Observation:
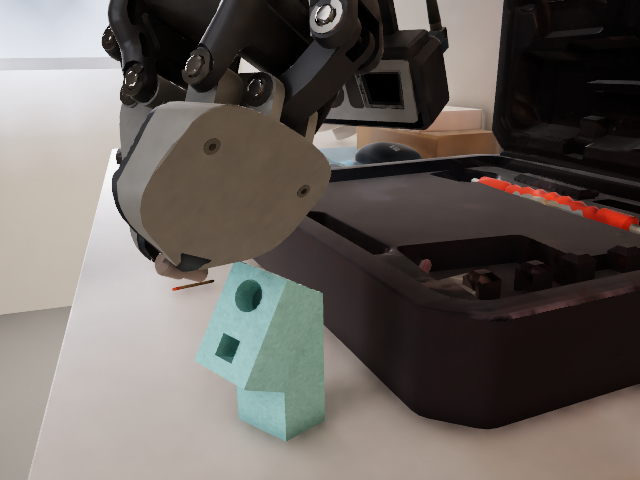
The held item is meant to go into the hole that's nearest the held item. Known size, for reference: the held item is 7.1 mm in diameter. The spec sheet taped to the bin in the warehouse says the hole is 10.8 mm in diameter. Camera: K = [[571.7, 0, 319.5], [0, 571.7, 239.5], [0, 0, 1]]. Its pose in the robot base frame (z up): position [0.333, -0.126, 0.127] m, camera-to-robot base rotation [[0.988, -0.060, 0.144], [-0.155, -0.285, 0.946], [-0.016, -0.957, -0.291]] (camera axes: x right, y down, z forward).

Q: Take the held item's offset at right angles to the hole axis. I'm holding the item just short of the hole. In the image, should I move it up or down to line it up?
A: down
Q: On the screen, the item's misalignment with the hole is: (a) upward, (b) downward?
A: (a) upward
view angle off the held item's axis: 44°
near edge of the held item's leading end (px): (209,275)
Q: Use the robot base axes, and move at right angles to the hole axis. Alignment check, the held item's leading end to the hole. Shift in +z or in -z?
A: -z
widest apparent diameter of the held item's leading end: 19 px
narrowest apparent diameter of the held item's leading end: 14 px
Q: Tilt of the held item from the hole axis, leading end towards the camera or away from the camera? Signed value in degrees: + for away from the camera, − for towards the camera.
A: -1
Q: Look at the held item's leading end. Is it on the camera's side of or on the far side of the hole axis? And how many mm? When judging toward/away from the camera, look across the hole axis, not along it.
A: 2.3 mm to the far side
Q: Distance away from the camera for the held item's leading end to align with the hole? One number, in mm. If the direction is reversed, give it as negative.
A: -2.3
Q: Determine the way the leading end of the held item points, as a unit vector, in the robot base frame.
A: [0.61, 0.64, -0.47]
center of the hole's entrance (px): (248,295)
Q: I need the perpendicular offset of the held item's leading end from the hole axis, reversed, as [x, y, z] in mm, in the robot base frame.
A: [0.7, -2.5, -2.3]
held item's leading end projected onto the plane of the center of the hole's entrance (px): (245,286)
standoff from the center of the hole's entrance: 21.3 mm
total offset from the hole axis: 3.5 mm
